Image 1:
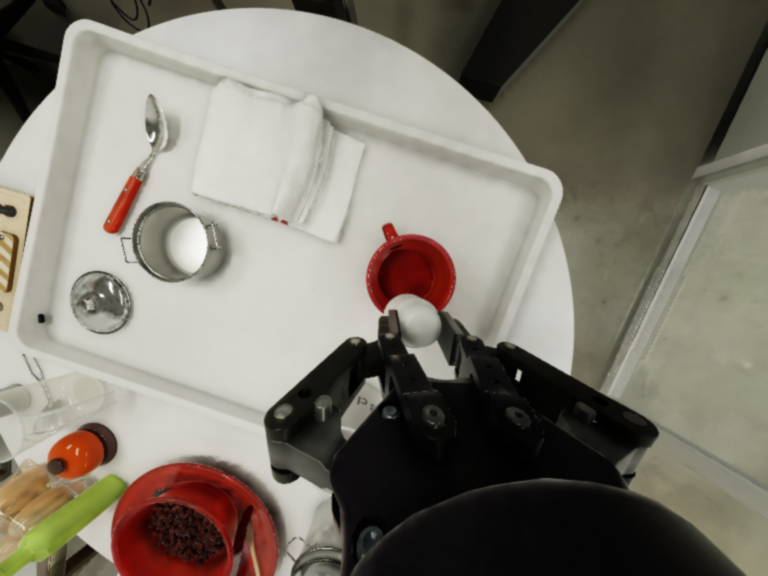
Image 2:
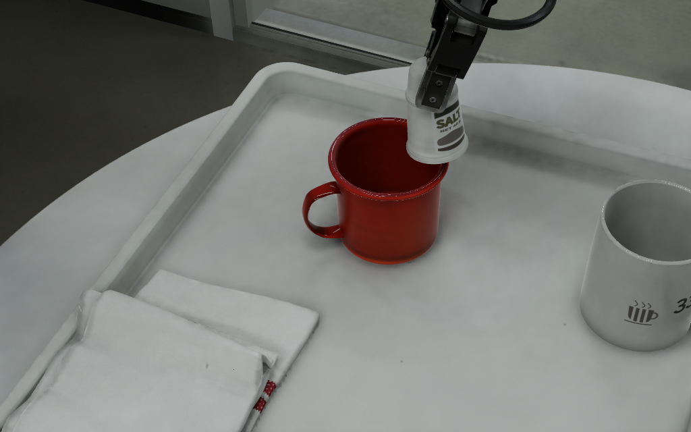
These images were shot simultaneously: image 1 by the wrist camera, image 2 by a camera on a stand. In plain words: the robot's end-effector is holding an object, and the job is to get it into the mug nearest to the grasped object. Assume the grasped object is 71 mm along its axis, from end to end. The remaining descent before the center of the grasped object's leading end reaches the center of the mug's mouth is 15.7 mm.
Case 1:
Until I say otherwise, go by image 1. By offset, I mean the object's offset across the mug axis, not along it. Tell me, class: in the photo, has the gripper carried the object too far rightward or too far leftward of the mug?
It has carried it too far leftward.

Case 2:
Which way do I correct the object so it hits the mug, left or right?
right

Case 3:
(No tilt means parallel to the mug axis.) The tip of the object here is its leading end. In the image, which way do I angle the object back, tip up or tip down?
Tip up

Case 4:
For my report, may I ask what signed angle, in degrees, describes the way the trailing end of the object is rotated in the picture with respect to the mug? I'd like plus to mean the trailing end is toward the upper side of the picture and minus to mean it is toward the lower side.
+7°

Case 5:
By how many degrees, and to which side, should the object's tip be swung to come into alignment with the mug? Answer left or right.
5 degrees, right

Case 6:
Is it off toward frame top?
No

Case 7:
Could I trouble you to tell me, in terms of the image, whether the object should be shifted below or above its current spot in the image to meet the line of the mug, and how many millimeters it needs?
Above, 36.0 mm

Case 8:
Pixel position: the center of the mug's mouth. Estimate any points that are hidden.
[411, 279]

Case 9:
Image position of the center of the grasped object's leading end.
[407, 317]

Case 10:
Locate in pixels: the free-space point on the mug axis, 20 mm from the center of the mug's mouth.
[412, 280]

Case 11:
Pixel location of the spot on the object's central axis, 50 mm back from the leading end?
[416, 323]

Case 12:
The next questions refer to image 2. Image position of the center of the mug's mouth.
[388, 155]

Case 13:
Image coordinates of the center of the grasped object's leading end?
[437, 145]

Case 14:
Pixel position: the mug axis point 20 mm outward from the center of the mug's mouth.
[388, 135]

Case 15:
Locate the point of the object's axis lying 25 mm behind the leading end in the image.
[434, 117]

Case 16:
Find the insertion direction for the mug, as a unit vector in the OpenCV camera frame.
[0.03, 0.70, 0.71]

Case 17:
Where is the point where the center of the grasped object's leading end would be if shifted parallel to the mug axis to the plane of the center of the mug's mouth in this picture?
[436, 161]

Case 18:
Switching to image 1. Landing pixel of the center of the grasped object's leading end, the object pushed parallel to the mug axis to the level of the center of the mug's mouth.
[406, 314]

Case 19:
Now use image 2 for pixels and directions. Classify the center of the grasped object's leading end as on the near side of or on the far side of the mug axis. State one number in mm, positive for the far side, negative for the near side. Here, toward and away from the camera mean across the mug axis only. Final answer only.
-5.6

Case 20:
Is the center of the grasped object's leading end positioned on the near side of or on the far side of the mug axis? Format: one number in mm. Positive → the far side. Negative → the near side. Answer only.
-5.6
